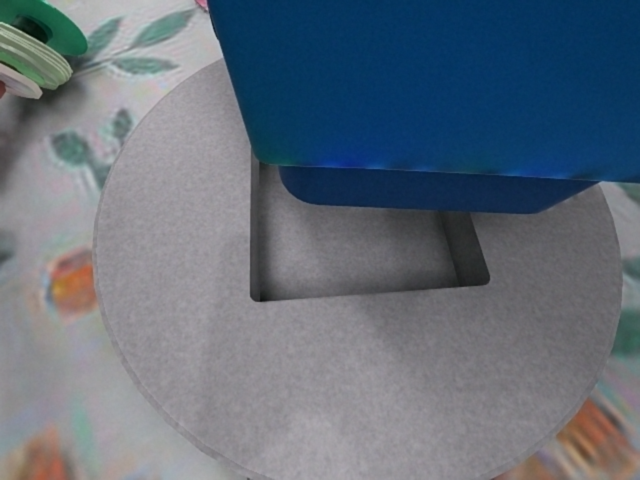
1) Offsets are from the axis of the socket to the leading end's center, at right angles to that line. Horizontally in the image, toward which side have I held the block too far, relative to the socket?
The right.

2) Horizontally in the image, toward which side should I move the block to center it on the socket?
The left.

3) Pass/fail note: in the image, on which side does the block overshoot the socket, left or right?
Right

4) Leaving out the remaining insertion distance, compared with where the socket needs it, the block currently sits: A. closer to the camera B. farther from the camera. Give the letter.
B

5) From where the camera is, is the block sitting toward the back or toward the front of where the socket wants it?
back

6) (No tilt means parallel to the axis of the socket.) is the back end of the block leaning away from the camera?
no

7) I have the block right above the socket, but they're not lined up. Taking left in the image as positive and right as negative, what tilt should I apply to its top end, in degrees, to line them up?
3°

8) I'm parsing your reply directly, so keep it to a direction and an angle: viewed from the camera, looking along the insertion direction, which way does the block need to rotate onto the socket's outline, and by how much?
counterclockwise 7°

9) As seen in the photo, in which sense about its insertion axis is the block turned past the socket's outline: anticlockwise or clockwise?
clockwise
